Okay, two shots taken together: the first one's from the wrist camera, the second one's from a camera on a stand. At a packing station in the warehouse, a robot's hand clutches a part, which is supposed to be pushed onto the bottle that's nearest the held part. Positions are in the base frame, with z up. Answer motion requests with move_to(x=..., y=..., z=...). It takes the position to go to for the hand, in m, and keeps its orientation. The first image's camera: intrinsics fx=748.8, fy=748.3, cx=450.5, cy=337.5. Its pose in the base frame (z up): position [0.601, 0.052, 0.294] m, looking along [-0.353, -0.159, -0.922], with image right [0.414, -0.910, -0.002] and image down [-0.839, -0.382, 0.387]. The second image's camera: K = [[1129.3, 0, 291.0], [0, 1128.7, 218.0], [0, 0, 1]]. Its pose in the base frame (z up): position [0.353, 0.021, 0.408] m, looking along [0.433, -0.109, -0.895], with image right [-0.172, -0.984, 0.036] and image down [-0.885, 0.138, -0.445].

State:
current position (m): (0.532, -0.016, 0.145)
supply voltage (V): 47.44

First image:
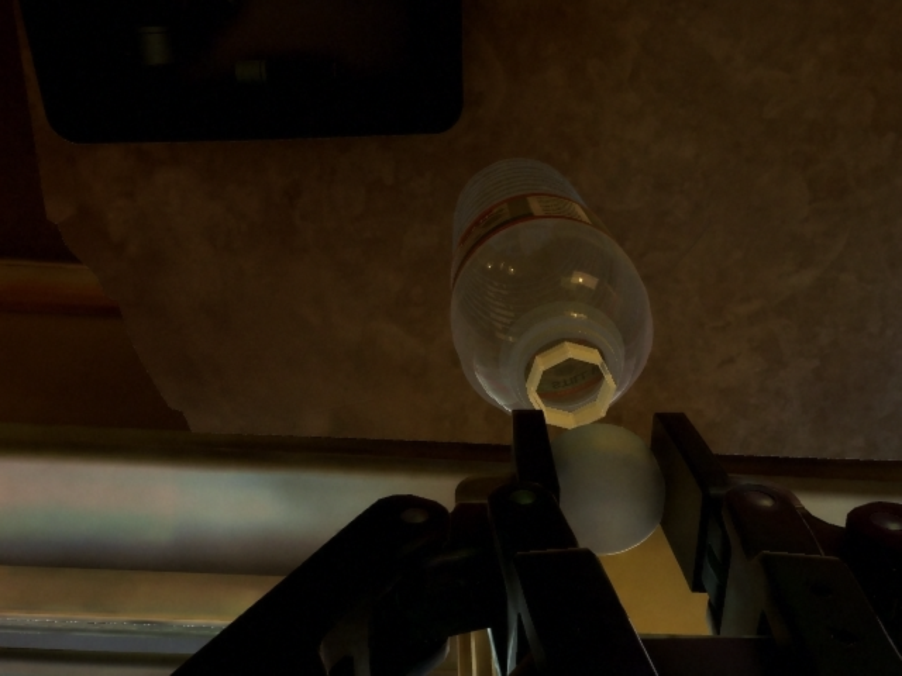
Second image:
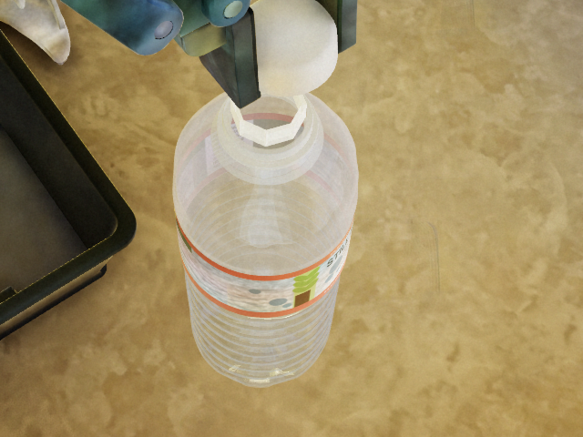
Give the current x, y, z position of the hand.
(0.532, -0.016, 0.145)

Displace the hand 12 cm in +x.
move_to(x=0.652, y=-0.016, z=0.145)
